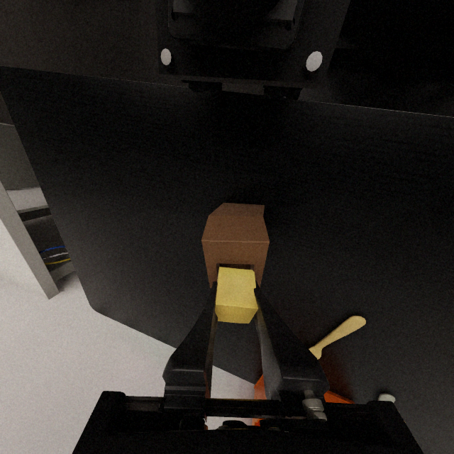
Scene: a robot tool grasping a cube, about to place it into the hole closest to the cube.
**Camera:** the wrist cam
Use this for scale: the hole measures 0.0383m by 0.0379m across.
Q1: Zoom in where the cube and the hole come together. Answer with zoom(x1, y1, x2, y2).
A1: zoom(180, 220, 280, 320)
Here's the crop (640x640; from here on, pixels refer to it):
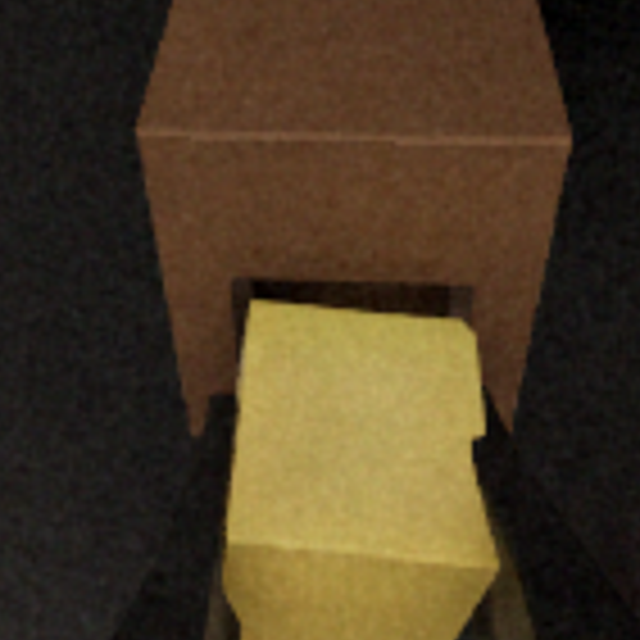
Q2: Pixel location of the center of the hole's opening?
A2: (349, 353)
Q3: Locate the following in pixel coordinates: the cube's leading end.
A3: (345, 371)
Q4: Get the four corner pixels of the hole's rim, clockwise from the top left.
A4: (227, 277), (475, 285), (456, 420), (242, 411)
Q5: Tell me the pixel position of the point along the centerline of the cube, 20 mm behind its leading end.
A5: (347, 495)
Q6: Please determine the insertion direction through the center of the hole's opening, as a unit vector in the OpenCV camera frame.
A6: [0.06, -0.61, 0.79]
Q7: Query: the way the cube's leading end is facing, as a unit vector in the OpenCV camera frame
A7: [0.03, -0.62, 0.79]
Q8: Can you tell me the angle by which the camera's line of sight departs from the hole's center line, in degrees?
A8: 56
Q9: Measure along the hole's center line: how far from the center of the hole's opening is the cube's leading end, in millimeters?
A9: 4.5 mm
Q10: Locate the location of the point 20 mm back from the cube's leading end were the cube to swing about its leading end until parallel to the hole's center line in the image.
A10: (343, 494)
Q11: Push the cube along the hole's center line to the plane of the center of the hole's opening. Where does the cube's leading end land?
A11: (346, 347)
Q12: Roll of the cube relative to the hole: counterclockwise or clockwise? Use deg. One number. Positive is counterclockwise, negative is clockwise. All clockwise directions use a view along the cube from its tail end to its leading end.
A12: -8
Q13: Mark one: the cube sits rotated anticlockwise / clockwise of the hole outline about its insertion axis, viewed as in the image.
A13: clockwise
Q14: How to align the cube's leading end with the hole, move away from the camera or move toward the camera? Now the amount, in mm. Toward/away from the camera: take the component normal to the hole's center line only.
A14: 1.7 mm away
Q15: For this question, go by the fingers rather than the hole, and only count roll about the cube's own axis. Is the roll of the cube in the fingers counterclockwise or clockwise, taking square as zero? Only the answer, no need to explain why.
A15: clockwise
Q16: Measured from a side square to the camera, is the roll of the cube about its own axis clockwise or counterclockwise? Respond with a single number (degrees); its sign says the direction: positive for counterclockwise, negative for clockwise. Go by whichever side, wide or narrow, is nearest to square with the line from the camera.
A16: -9
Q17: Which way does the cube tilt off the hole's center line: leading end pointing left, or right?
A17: left
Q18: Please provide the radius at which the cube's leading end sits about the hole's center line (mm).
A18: 1.7
